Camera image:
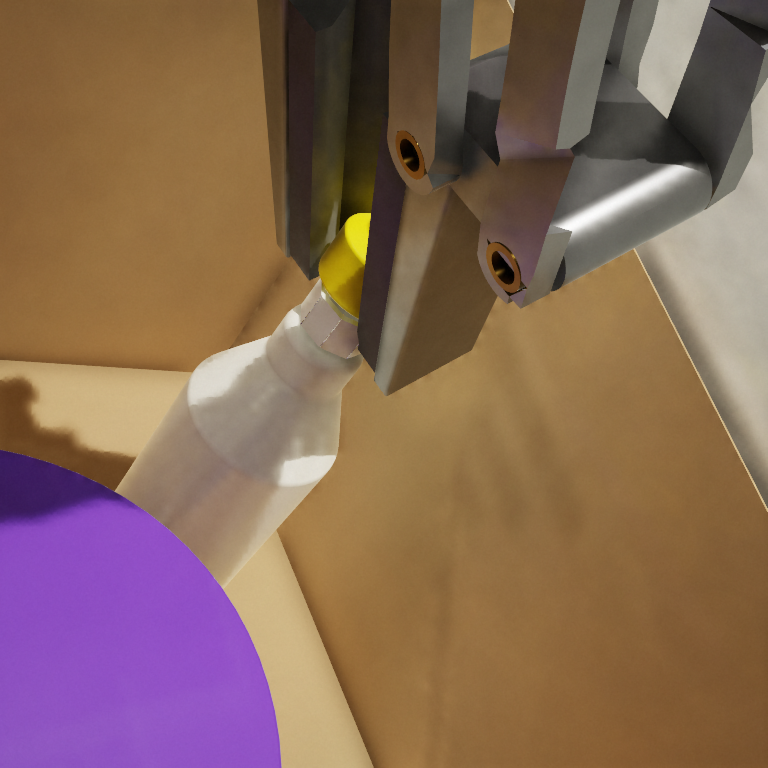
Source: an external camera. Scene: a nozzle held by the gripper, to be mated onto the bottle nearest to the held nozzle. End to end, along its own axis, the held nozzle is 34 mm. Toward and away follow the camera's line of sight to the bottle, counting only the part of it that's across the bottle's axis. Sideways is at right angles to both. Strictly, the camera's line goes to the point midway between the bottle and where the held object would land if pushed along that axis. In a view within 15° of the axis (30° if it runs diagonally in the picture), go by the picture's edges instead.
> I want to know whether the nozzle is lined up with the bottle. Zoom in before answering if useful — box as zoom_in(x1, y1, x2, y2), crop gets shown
zoom_in(290, 210, 420, 340)
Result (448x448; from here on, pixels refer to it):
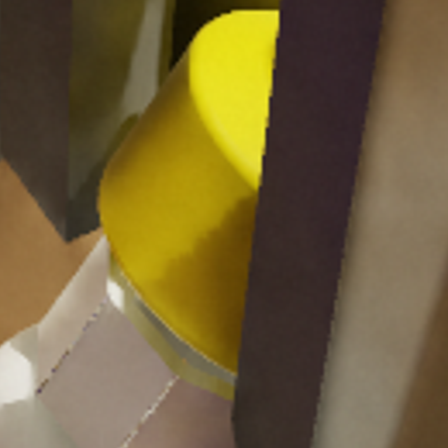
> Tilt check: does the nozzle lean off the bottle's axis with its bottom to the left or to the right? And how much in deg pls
0°
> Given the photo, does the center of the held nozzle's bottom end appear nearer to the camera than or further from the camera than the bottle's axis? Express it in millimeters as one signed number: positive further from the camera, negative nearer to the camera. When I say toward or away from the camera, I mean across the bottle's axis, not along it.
3.9
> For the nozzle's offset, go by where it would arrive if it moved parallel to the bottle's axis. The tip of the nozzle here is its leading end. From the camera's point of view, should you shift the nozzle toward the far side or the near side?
The near side
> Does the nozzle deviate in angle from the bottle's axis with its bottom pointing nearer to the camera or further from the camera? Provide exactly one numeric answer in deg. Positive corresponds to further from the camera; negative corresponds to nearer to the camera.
0
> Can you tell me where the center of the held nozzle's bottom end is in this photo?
[247, 275]
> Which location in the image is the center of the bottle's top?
[221, 311]
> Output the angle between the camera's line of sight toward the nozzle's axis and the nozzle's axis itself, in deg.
58
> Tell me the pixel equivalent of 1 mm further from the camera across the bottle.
9.7
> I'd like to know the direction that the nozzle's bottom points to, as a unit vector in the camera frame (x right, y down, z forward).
[-0.53, 0.62, 0.58]
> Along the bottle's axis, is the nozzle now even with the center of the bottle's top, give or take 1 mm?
yes
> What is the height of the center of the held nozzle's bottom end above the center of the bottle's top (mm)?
0.5
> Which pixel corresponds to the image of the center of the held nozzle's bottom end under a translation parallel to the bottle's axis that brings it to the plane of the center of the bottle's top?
[242, 281]
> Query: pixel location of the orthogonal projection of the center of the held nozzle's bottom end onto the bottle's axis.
[226, 305]
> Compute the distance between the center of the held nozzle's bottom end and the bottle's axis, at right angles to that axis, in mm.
3.9
